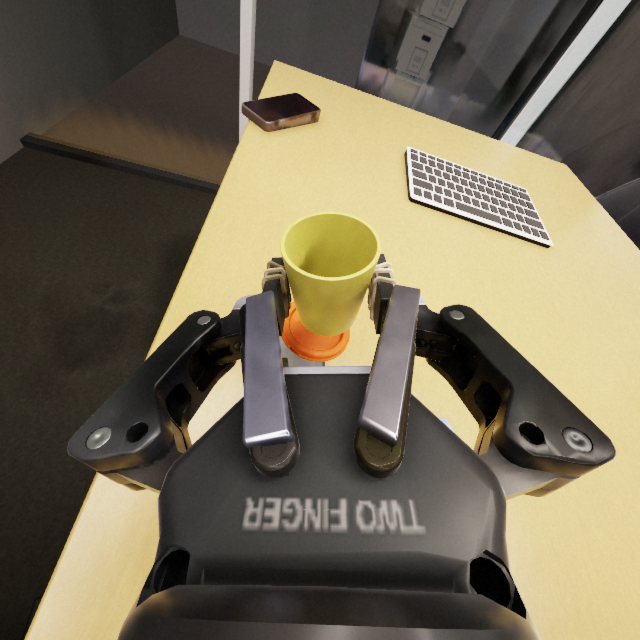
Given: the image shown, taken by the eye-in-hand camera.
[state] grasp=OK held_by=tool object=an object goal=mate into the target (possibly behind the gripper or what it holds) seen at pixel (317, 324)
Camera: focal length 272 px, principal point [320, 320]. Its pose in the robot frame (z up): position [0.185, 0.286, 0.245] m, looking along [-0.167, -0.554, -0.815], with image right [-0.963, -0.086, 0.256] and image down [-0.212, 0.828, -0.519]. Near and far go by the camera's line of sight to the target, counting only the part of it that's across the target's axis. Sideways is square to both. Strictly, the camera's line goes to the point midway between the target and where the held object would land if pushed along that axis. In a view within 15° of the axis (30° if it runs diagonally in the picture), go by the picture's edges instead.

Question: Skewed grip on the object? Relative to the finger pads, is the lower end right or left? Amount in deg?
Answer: Left, 3 deg

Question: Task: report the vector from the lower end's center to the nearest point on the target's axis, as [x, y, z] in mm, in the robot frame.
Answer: [0.2, -6.0, 0.0]

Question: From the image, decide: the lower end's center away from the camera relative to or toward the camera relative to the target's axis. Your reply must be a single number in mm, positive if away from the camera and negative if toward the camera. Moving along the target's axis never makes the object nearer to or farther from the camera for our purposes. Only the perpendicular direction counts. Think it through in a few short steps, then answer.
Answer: Lower end at [327, 311], target at [317, 324]
Gap along the axis ≈ 26.0 mm
Pushed straight in, it lands at [316, 331]
Its miss has a component of 6.8 px toward the camera
Scale that way ≈ 1.19 px/mm
Offset = 6.8 / 1.19 = 5.7 mm
Answer: -5.7

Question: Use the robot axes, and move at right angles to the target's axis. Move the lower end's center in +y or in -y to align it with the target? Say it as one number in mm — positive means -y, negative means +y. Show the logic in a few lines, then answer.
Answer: Move right ≈ -1.9 mm, along [-0.96, 0.30, 0.00]
Move away from the camera ≈ 5.7 mm, along [-0.30, -0.96, 0.00]
y: -1.9 × 0.3 + 5.7 × -0.96 = -6.0 mm
Answer: 6.0

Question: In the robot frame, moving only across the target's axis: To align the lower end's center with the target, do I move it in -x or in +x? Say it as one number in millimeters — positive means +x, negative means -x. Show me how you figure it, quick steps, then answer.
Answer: Move right ≈ -1.9 mm, along [-0.96, 0.30, 0.00]
Move away from the camera ≈ 5.7 mm, along [-0.30, -0.96, 0.00]
x: -1.9 × -0.96 + 5.7 × -0.3 = 0.1 mm
Answer: 0.1

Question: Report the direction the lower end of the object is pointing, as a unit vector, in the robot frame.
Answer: [-0.25, -0.01, -0.97]

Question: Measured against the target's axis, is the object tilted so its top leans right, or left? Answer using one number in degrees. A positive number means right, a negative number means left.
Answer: -14

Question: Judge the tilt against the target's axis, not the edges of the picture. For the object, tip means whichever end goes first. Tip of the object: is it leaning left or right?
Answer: Right.
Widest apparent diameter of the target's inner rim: 56 px
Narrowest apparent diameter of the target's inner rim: 46 px
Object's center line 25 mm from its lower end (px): [328, 284]
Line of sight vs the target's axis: 34 deg
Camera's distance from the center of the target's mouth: 19.1 cm
